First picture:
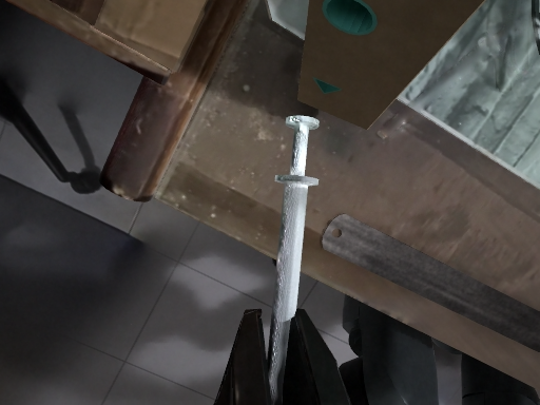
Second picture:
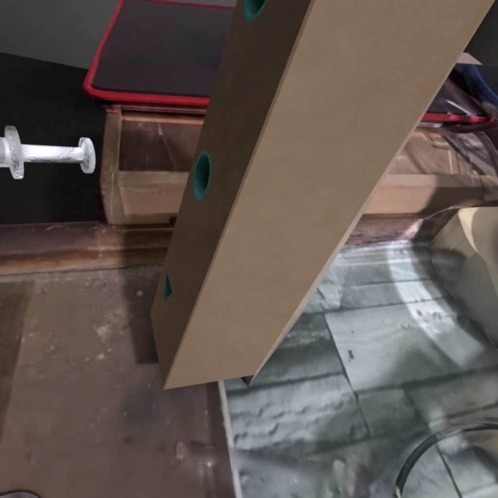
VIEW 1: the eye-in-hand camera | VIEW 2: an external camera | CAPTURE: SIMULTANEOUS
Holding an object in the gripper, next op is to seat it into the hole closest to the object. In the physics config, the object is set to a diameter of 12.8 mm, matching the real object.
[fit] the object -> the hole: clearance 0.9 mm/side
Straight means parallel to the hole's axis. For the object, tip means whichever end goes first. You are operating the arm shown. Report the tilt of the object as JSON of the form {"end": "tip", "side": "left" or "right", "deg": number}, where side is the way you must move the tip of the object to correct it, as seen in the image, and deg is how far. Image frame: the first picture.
{"end": "tip", "side": "right", "deg": 18}
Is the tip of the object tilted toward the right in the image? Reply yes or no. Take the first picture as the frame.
no
